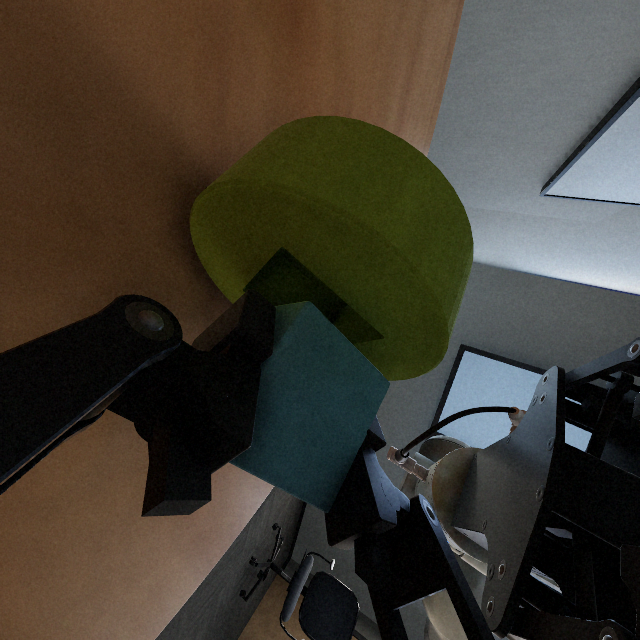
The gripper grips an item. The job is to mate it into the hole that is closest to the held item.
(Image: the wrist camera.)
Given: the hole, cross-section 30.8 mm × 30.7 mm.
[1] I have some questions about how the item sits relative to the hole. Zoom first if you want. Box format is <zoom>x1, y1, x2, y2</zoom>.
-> <zoom>180, 170, 490, 480</zoom>
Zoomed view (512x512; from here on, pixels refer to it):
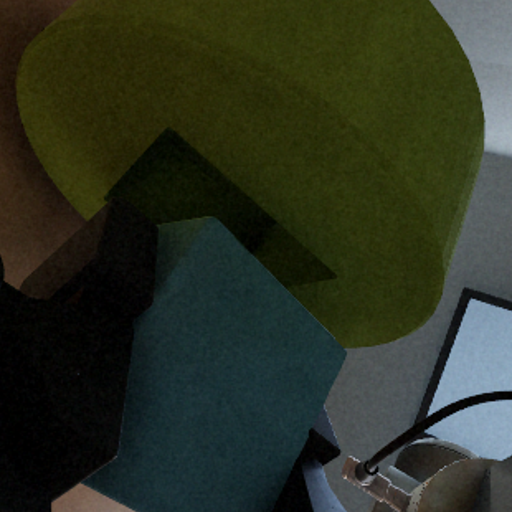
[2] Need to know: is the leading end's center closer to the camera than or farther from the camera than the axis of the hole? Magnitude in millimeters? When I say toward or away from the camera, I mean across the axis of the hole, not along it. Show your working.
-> Leading end at (225, 285), hole at (206, 233)
Gap along the axis ≈ 5.1 mm
Pushed straight in, it lands at (239, 259)
Its miss has a component of 5.8 px farther from the camera
Scale that way ≈ 2.69 px/mm
Offset = 5.8 / 2.69 = 2.2 mm
=> Farther, 2.2 mm
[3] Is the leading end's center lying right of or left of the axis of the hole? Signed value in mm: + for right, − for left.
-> 6.8
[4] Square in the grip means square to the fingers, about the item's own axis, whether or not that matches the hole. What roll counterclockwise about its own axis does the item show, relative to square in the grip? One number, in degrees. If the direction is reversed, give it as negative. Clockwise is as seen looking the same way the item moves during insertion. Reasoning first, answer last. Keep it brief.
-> Across its leading end, its midline runs from (157, 222) to (281, 337)
Square in the fingers, that would run from (157, 222) to (281, 337)
So it's rolled about 0°
=> 0
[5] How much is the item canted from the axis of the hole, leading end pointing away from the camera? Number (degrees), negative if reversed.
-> -4
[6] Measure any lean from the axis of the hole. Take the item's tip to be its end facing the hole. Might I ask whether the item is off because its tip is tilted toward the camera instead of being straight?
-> Yes
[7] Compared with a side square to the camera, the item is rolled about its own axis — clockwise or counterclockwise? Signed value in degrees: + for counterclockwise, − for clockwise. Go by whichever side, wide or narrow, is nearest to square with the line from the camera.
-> -30
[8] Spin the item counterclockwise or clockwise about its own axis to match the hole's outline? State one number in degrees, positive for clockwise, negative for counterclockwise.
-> -9
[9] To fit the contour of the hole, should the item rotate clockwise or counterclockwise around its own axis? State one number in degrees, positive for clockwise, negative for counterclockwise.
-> -9
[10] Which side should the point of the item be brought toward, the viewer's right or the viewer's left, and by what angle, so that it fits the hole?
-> The viewer's left, 3°
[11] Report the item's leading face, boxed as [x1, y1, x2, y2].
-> [119, 213, 350, 352]
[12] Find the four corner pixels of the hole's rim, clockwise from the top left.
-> (168, 125), (339, 277), (229, 297), (102, 198)
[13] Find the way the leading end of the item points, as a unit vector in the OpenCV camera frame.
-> [0.51, -0.77, 0.38]
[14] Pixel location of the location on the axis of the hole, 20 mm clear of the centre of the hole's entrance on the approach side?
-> (137, 342)
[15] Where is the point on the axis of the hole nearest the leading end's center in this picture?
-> (190, 258)
